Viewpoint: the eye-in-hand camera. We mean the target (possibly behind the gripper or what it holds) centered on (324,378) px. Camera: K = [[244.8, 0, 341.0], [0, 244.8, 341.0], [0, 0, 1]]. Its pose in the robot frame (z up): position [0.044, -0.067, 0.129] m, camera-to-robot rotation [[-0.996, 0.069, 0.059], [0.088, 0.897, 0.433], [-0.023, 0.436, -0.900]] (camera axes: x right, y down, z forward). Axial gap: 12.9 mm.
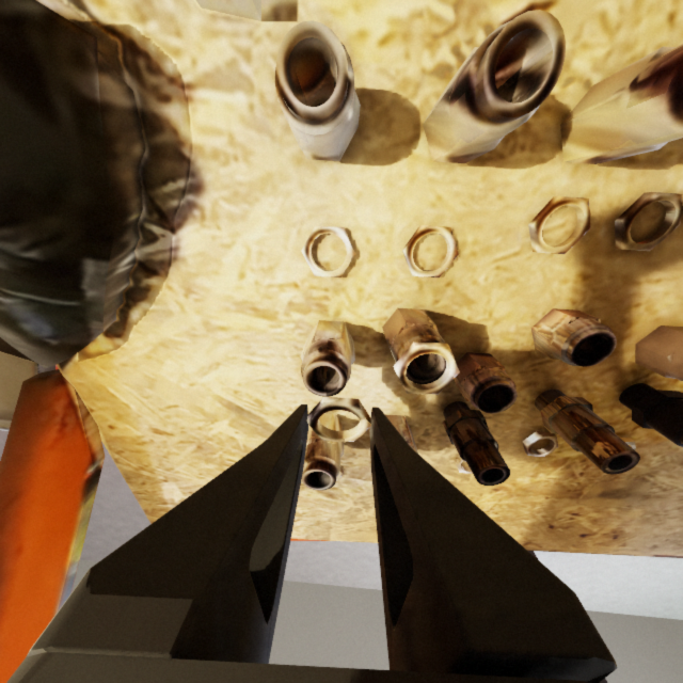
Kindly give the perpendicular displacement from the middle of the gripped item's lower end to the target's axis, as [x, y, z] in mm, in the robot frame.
[6.4, -12.5, 0.0]
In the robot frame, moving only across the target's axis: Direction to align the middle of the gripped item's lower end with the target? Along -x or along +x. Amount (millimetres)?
+x, 6 mm
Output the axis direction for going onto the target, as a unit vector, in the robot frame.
[0.00, 0.00, -1.00]
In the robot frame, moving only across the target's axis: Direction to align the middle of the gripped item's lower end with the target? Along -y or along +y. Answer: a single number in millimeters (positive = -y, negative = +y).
12
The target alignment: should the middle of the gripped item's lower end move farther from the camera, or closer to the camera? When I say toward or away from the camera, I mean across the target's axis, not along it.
closer
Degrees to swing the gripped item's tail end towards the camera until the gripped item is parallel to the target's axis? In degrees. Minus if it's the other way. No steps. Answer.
8
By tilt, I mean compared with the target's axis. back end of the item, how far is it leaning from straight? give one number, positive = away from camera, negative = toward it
+8°
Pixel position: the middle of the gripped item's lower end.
(339, 417)
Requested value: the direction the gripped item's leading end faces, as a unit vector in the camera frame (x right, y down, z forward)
[0.03, -0.55, 0.83]
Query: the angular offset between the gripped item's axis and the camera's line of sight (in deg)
51°
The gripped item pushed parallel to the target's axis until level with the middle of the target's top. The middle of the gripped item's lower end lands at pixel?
(340, 399)
